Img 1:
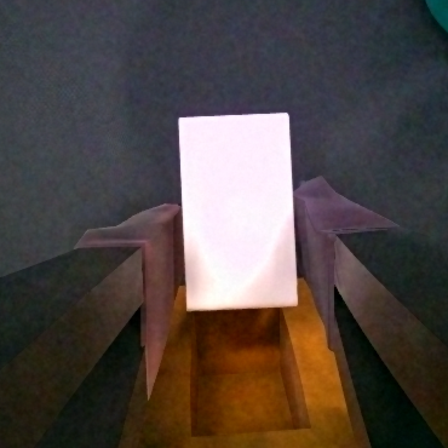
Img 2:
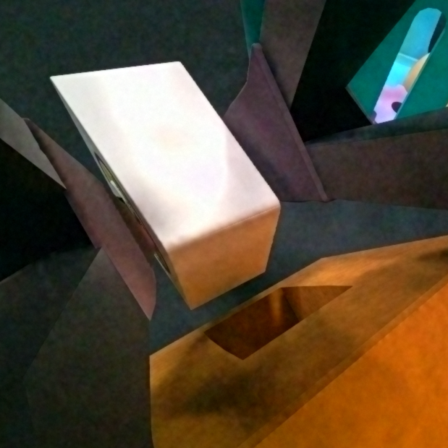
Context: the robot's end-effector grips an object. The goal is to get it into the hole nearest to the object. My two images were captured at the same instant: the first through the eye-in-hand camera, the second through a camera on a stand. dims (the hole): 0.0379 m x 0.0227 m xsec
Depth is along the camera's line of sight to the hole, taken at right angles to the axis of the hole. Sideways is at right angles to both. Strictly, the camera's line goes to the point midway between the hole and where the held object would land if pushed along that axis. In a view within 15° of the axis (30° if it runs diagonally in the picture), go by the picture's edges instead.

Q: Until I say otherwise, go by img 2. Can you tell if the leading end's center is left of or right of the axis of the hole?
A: left
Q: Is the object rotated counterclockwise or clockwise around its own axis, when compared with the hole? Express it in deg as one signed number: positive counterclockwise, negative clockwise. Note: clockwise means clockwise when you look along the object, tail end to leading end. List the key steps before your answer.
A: Across its leading end, its midline runs from x=182, y=289 to x=271, y=246
Matched to the hole, that would run from x=182, y=288 to x=271, y=246
So it's rolled about 1° clockwise
Answer: -1
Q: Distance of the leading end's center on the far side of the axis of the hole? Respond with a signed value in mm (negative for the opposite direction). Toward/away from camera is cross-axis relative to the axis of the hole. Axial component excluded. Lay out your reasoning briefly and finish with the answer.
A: Img 2: leading end at x=230, y=265, hole at x=267, y=312
Img 1: leading end at x=238, y=288, hole at x=242, y=357
Let g be the gap along the axis, d the offset away from img 2's camera, and s the offset to the right in img 2
s ≈ -1.8 mm
In img 2 it looks 13.2 mm out along the axis: 0.98 g + 0.21 d = 13.2
In img 1 it looks 14.6 mm out along the axis: 0.74 g + 0.66 d - 0.11 s = 14.6
Solving: g = 11.6 mm, d = 8.8 mm
Answer: 8.8
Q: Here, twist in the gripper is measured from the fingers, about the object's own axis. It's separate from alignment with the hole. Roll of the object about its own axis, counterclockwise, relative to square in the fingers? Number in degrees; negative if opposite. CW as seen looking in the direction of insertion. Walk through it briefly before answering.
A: Across its leading end, its midline runs from x=182, y=289 to x=271, y=246
Square in the fingers, that would run from x=182, y=290 to x=272, y=244
So it's rolled about 4° counterclockwise
Answer: 4
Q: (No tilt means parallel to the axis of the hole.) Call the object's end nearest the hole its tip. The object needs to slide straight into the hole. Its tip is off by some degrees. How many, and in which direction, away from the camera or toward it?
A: 21 degrees, toward the camera.
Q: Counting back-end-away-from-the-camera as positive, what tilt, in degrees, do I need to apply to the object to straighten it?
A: -21 degrees
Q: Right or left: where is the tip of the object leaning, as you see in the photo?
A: right
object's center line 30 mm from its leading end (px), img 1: x=232, y=156
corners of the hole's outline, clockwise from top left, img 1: x=192, y=306, x=281, y=300, x=313, y=428, x=188, y=437
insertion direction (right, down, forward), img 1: [0.05, 0.94, 0.34]
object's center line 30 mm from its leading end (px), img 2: x=159, y=162
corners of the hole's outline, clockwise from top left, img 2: x=201, y=333, x=281, y=286, x=355, y=284, x=240, y=361
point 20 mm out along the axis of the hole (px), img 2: x=217, y=225
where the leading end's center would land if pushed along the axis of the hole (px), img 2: x=256, y=309
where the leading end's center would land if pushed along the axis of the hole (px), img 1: x=240, y=330
